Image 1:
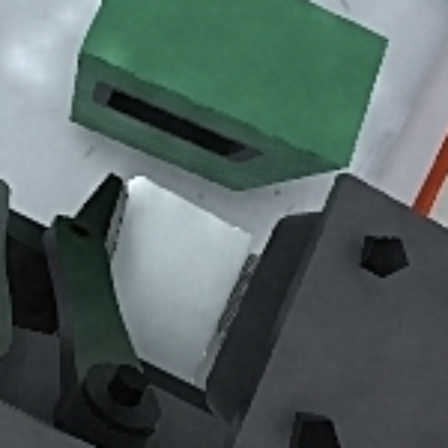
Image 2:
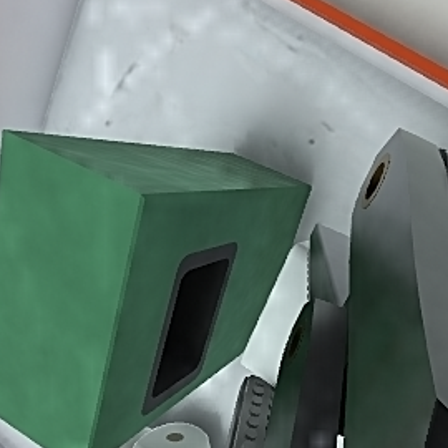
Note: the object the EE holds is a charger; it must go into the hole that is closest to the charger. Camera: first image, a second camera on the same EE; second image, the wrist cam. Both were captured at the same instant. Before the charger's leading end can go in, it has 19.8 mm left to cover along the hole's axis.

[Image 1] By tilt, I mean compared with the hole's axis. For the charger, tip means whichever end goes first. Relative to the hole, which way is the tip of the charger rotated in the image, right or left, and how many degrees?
Right, 5 degrees
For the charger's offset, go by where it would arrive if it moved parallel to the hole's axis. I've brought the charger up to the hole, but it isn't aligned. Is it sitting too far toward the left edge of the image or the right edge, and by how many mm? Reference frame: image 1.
The right edge, 14.2 mm
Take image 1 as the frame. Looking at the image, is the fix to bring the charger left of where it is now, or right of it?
The fix is to bring it left.
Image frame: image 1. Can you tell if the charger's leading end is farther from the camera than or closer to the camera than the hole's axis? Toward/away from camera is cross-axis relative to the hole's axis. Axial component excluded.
farther
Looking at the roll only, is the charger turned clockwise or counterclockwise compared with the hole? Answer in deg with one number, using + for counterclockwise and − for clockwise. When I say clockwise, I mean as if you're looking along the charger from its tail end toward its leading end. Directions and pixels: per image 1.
-1
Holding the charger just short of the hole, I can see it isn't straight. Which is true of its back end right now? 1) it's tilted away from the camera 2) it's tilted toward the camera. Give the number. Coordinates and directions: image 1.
2
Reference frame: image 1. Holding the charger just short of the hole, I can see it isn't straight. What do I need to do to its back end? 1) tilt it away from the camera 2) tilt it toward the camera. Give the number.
1
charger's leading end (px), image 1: x=190, y=208
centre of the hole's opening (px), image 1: x=173, y=125
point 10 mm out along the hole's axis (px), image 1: x=161, y=155
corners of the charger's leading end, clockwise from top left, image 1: x=127, y=180, x=139, y=173, x=259, y=238, x=234, y=238
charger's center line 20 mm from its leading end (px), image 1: x=161, y=266
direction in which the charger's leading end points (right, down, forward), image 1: [0.44, -0.85, 0.29]
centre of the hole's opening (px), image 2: x=191, y=326
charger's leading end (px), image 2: x=280, y=298
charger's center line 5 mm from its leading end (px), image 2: x=294, y=306
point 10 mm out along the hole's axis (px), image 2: x=219, y=341
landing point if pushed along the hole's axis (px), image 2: x=225, y=271
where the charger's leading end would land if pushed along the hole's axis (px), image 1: x=212, y=151
